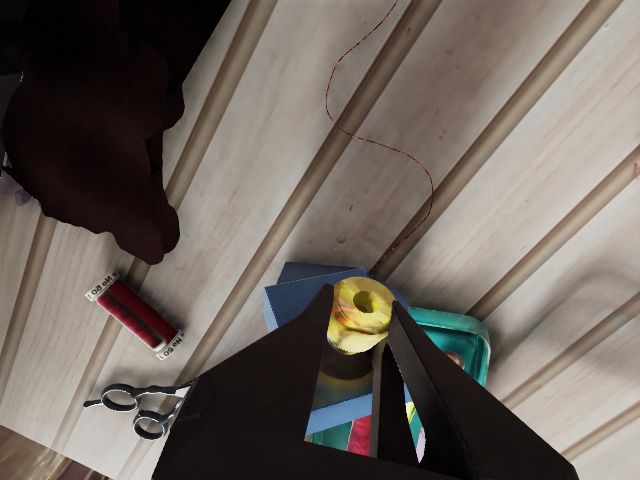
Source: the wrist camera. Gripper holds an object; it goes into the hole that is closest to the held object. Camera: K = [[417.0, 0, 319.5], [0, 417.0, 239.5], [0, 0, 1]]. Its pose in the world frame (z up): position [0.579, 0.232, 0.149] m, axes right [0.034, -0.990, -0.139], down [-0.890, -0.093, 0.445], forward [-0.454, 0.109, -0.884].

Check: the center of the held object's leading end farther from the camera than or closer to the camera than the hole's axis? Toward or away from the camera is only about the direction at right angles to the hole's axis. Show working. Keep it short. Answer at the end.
Leading end at (345, 337), hole at (343, 347)
Gap along the axis ≈ 8.5 mm
Pushed straight in, it lands at (342, 351)
Its miss has a component of 4.9 px closer to the camera
Scale that way ≈ 2.27 px/mm
Offset = 4.9 / 2.27 = 2.2 mm
Answer: Closer

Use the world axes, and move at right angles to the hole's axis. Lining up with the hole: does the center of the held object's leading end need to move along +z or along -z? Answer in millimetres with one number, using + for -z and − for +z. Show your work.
Move right ≈ 0.3 mm, along [-0.13, -0.99, 0.08]
Move farther from the camera ≈ 2.2 mm, along [0.22, -0.11, -0.97]
z: 0.3 × 0.08 + 2.2 × -0.97 = -2.1 mm
Answer: 2.1

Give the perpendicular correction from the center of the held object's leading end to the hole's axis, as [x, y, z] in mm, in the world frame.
[0.4, -0.5, -2.1]

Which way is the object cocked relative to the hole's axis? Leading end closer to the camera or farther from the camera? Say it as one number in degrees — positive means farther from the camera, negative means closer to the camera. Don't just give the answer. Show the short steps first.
Leading end at (345, 337)
20 mm back along its center line: (363, 306)
If it were straight, that would be at (354, 301)
The difference has a component of 2.6 px closer to the camera
At about 2.34 px/mm, that's 2.6 / 2.34 = 1.1 mm
Its rear end leans asin(1.1 / 20) = 3° that way, so its leading end points farther from the camera
Answer: 3

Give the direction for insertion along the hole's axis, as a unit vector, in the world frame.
[-0.97, 0.11, -0.23]

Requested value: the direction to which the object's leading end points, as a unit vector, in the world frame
[-0.92, 0.26, -0.29]

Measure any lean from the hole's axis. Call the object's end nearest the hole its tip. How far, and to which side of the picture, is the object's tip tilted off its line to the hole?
9° to the left

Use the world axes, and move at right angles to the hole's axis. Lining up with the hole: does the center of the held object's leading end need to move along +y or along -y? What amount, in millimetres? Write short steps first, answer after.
Move right ≈ 0.3 mm, along [-0.13, -0.99, 0.08]
Move farther from the camera ≈ 2.2 mm, along [0.22, -0.11, -0.97]
y: 0.3 × -0.99 + 2.2 × -0.11 = -0.5 mm
Answer: 0.5 mm -y

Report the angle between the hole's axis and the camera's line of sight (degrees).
36

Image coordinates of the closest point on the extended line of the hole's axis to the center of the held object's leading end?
(347, 333)
